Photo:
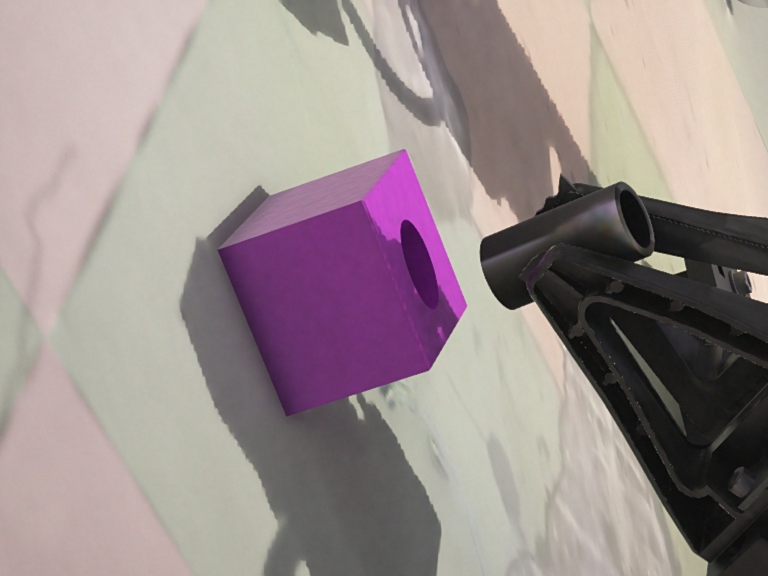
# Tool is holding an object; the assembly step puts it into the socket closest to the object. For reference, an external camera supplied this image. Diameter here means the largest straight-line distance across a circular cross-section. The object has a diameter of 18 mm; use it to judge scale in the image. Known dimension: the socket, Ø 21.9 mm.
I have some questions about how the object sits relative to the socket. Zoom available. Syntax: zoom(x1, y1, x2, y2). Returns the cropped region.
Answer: zoom(320, 150, 680, 510)
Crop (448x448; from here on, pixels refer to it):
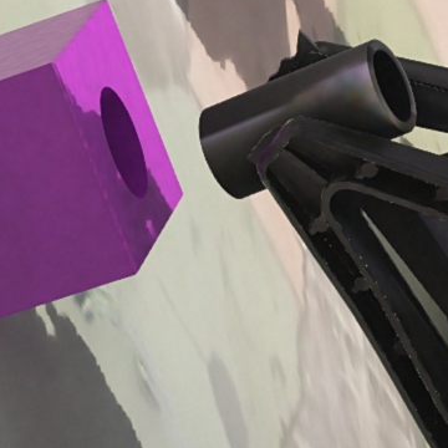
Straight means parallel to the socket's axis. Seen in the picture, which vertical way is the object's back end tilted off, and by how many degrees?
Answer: Up, 3°
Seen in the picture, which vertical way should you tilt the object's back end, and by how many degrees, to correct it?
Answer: Down, 3°
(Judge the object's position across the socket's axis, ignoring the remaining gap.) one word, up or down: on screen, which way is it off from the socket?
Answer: down
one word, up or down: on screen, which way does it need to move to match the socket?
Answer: up
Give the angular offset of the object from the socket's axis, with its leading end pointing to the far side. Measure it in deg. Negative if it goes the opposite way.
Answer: +9
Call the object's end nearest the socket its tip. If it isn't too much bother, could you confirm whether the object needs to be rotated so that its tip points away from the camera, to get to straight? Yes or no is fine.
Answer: No
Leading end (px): (222,153)
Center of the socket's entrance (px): (124,142)
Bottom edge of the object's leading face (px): (240,199)
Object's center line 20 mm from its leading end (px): (317,115)
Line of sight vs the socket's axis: 75 deg
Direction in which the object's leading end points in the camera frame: [-0.84, 0.34, 0.43]
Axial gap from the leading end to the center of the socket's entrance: 17.7 mm
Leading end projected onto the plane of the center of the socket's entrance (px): (135,183)
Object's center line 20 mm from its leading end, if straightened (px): (324,120)
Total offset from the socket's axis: 7.9 mm
